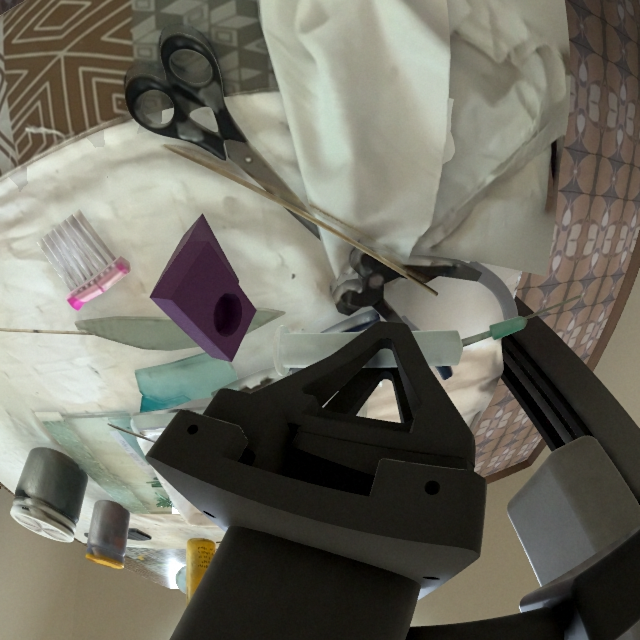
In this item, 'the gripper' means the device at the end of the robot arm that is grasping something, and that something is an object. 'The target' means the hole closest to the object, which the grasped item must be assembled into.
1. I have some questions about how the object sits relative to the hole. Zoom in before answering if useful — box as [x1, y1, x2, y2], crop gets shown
[200, 150, 540, 490]
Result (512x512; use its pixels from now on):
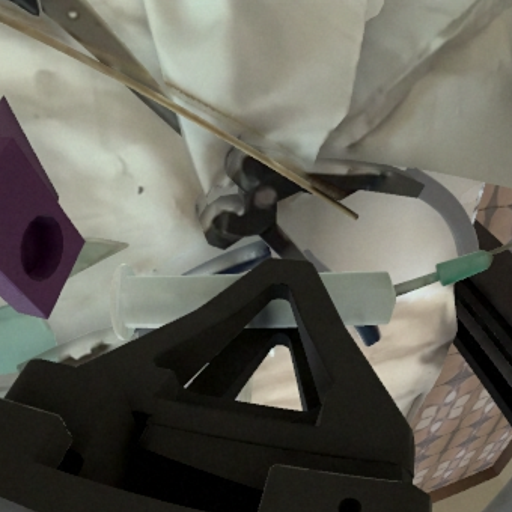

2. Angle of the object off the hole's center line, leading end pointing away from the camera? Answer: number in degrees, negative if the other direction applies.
-11

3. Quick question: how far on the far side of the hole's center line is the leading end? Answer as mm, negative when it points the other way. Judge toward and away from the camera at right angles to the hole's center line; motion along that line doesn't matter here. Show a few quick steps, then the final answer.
Leading end at [122, 302], hole at [42, 248]
Gap along the axis ≈ 41.8 mm
Pushed straight in, it lands at [22, 283]
Its miss has a component of 14.3 px towards the camera
Scale that way ≈ 1.76 px/mm
Offset = 14.3 / 1.76 = 8.1 mm
=> -8.1

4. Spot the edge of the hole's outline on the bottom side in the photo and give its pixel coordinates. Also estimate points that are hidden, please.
[37, 281]

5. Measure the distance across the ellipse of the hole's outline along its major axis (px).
67 px

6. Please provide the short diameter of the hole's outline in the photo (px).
42 px

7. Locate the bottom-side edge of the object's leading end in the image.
[122, 340]

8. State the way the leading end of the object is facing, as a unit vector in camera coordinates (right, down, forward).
[-0.98, 0.03, 0.21]

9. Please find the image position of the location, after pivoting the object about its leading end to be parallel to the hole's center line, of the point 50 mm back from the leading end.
[279, 328]
